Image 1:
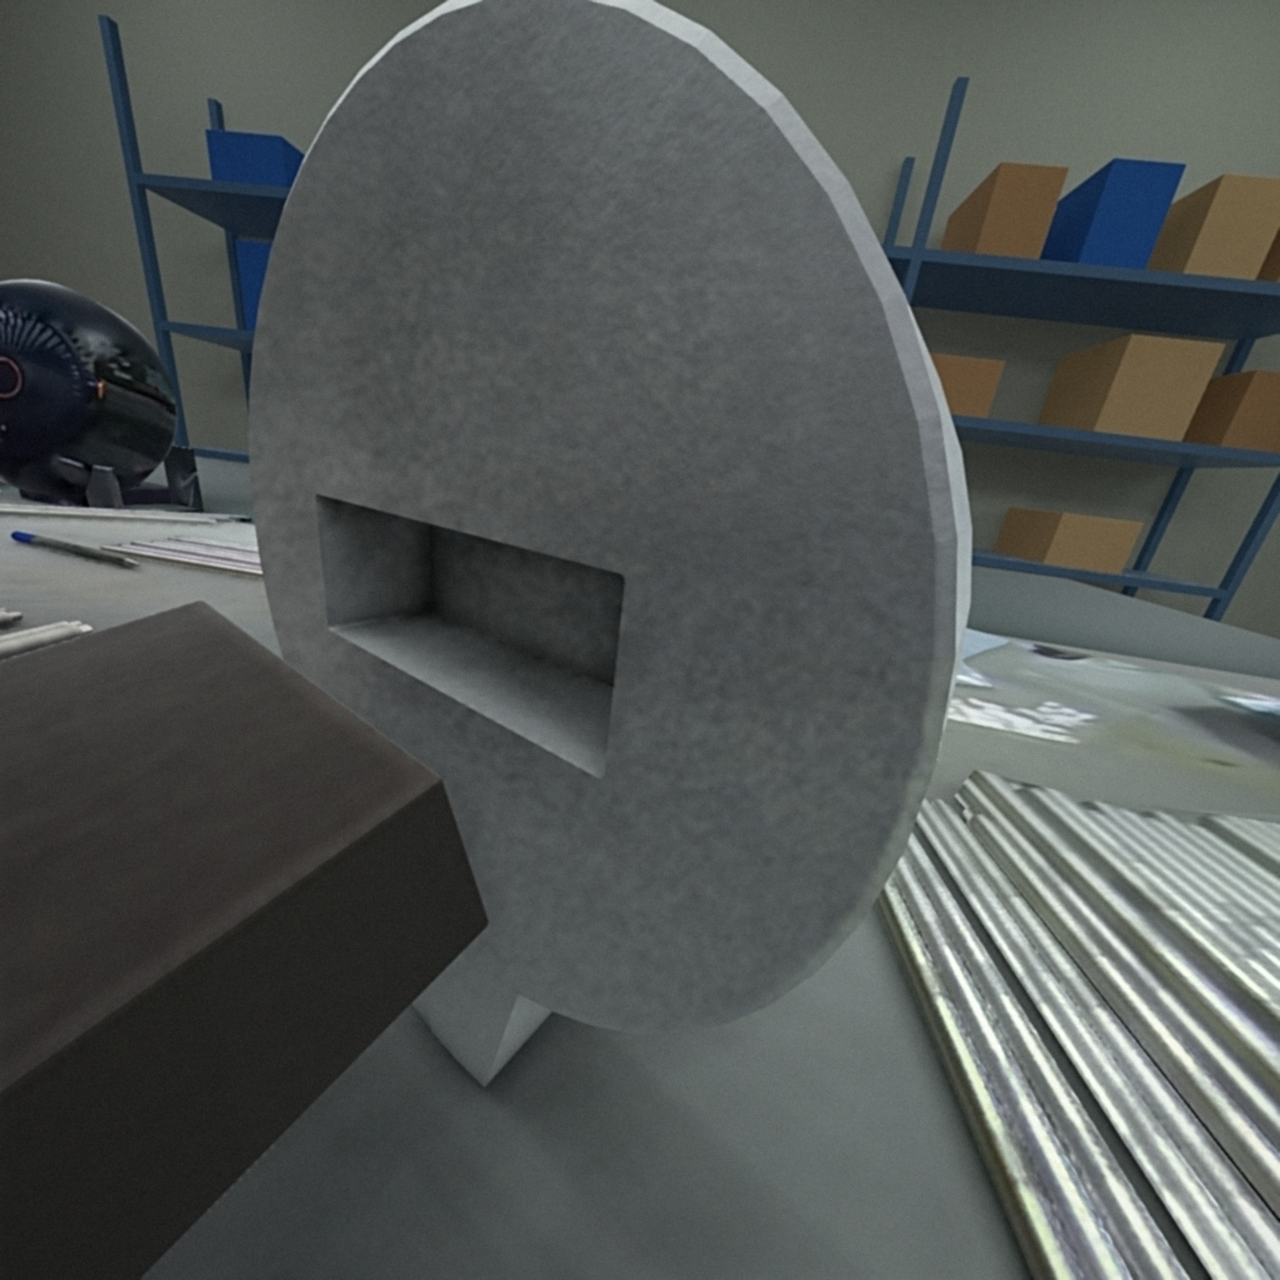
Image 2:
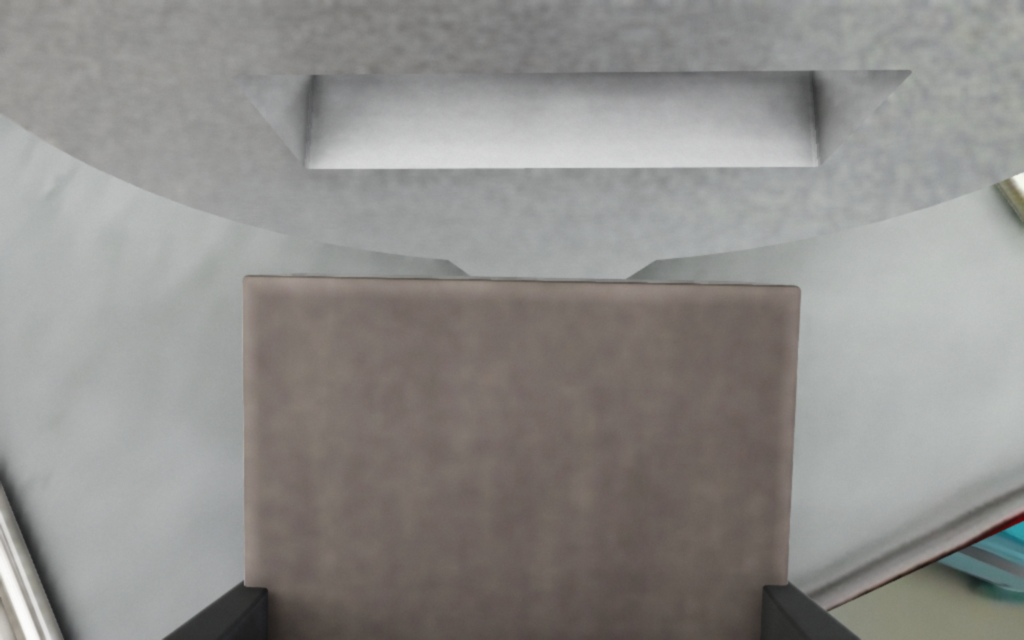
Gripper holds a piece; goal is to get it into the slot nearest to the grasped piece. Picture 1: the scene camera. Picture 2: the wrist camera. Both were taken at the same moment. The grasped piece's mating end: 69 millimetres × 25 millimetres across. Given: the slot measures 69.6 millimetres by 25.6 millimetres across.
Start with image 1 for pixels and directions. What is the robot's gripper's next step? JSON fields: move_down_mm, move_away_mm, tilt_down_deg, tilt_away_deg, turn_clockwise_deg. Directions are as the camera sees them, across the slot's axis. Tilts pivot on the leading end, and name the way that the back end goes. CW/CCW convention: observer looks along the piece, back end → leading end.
{"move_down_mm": -13.7, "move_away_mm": -12.4, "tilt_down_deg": -12, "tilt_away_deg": -7, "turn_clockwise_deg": -1}
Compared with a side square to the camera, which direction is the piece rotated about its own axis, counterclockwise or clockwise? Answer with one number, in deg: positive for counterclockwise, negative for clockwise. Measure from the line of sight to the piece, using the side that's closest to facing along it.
-34
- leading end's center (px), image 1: [323, 734]
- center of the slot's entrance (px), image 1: [432, 610]
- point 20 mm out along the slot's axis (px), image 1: [277, 637]
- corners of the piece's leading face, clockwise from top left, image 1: [202, 597], [444, 776], [492, 924], [265, 713]
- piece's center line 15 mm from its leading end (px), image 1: [198, 801]
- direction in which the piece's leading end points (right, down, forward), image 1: [0.60, -0.43, 0.68]
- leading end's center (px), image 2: [520, 278]
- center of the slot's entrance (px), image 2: [562, 127]
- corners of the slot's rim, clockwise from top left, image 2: [229, 75], [915, 69], [819, 166], [305, 169]
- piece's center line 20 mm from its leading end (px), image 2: [517, 420]
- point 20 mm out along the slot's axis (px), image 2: [563, 291]
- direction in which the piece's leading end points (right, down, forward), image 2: [0.02, -1.00, -0.07]
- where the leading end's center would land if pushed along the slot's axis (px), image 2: [521, 181]
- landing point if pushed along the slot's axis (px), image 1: [416, 703]
